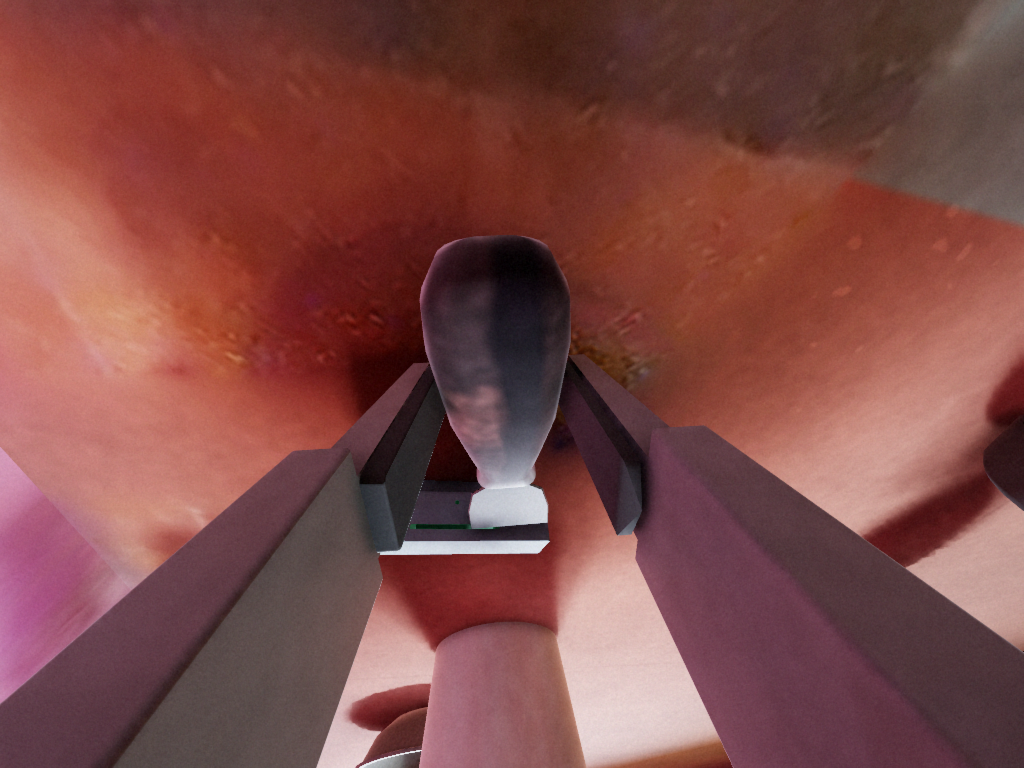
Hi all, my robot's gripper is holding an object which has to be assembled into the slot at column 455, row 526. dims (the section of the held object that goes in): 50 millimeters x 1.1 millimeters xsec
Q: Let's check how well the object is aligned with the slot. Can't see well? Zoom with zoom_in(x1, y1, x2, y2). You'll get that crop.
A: zoom_in(300, 220, 650, 570)
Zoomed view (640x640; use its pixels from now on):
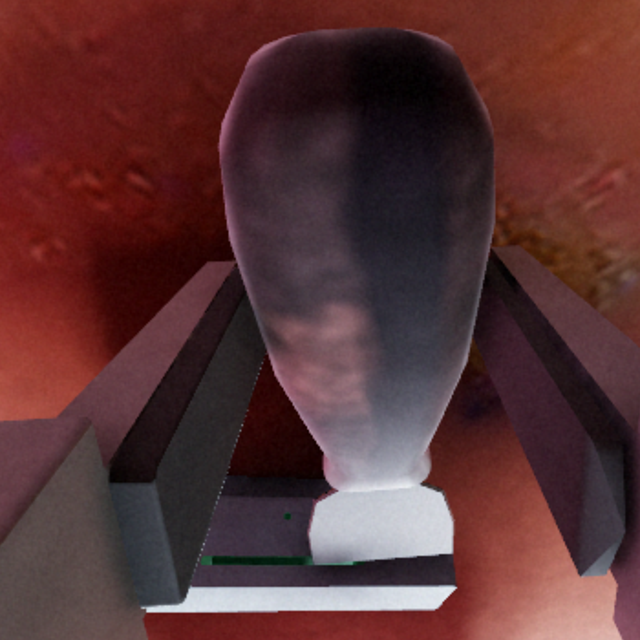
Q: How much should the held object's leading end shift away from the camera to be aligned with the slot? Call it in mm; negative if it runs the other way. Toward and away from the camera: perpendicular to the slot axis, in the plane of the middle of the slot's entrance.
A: -11.0
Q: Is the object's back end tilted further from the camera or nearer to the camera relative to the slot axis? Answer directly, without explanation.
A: nearer
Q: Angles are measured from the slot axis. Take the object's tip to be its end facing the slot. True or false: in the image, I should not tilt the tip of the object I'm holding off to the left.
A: False
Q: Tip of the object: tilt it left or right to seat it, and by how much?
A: Left by 9°
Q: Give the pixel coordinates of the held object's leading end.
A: [383, 557]
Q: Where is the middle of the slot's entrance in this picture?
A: [284, 560]
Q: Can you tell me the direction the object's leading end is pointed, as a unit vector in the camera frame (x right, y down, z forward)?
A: [0.01, 0.59, 0.81]
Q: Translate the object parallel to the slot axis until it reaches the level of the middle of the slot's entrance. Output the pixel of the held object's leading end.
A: [379, 563]
